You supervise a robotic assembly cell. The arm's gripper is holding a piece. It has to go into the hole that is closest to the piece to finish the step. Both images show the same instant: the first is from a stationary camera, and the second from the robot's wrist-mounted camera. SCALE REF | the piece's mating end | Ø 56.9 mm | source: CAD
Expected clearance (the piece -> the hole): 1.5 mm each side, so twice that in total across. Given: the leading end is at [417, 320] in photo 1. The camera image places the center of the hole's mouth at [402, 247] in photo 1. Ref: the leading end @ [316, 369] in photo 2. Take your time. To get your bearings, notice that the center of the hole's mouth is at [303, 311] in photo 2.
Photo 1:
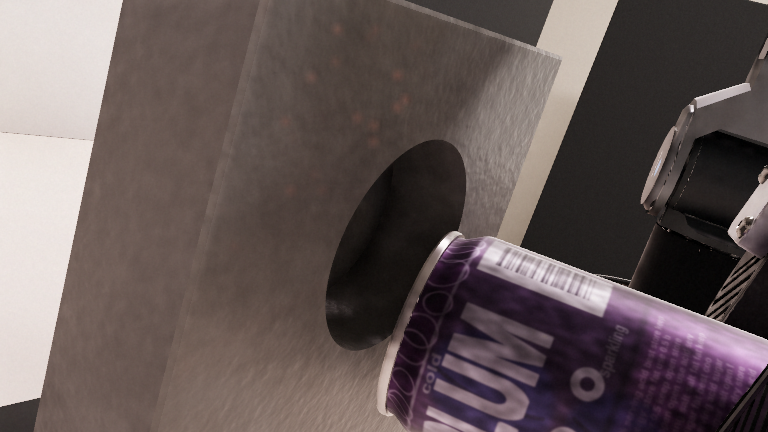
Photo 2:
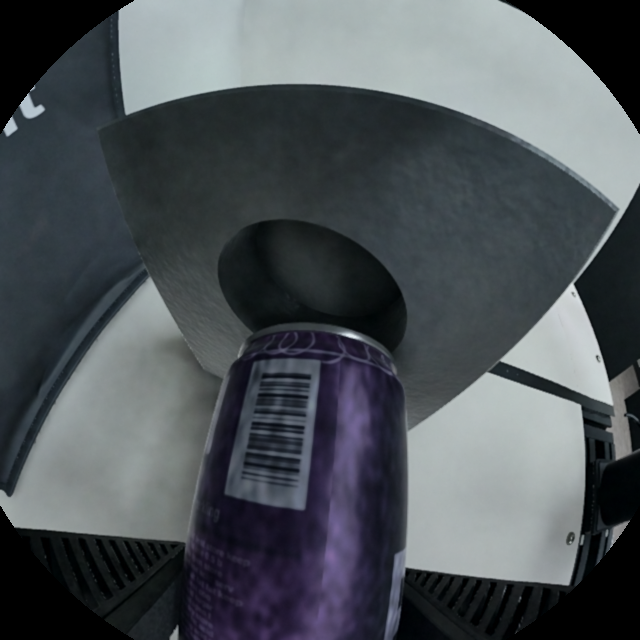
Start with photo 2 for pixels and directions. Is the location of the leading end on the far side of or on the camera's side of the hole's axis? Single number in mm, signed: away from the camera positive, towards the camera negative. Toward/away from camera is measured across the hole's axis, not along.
17.4

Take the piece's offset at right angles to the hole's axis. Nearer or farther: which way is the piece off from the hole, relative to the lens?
Farther

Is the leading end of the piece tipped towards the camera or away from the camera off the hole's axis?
away

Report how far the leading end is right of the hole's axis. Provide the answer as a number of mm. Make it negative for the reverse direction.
11.0

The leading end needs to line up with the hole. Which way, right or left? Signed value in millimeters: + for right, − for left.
-11.0

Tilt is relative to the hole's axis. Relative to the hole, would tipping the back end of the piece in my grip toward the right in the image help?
No

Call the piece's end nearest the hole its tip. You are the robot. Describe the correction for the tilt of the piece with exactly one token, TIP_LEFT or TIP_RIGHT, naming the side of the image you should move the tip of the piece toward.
TIP_RIGHT
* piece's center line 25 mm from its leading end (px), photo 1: [503, 356]
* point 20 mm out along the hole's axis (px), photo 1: [466, 281]
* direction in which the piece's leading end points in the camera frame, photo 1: [-0.89, -0.34, 0.29]
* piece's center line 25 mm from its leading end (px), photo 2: [308, 442]
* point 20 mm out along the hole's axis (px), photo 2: [276, 367]
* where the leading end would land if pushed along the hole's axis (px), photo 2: [323, 352]
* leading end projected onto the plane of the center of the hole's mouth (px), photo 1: [395, 307]

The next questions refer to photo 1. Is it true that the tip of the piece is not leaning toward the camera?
No
